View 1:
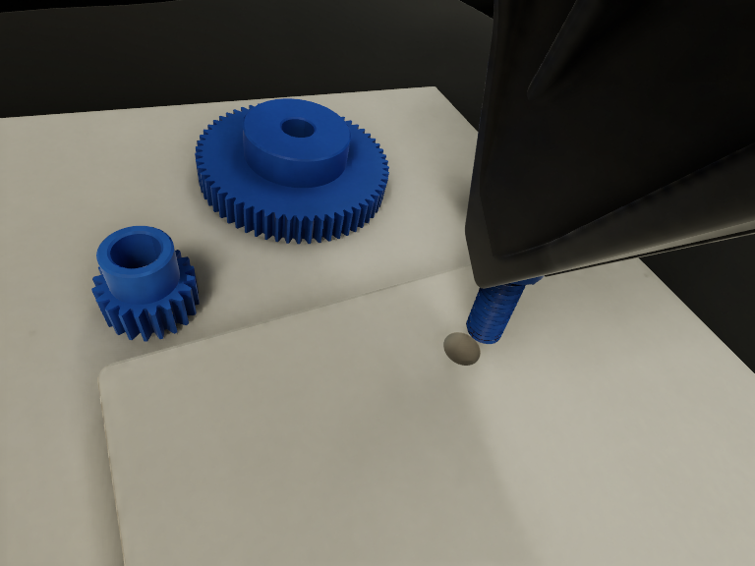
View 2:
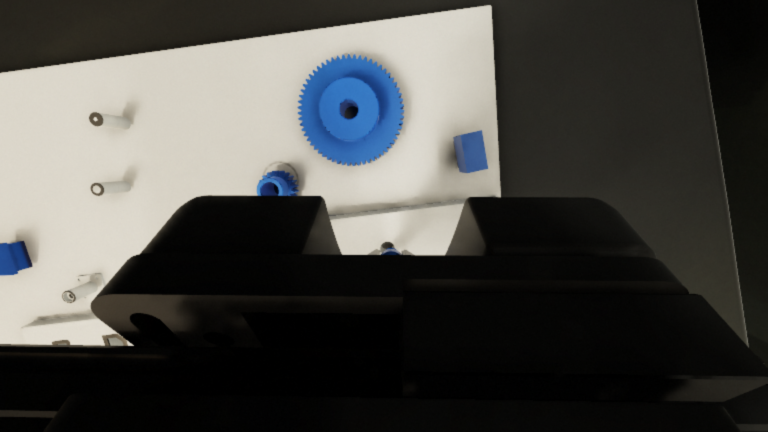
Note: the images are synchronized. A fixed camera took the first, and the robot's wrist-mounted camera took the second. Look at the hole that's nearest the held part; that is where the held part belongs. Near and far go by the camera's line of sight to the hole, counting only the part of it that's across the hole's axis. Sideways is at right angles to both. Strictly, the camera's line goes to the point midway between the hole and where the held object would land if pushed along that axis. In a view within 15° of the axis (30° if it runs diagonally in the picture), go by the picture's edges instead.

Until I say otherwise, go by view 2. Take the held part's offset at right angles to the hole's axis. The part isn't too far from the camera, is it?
Yes, it is.
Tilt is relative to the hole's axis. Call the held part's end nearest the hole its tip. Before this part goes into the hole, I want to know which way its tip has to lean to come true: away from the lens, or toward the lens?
Toward the lens
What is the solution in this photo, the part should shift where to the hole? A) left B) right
A
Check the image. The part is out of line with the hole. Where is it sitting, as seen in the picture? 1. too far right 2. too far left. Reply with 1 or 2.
1
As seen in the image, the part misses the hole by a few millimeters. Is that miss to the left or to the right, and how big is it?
To the right, 2.0 mm
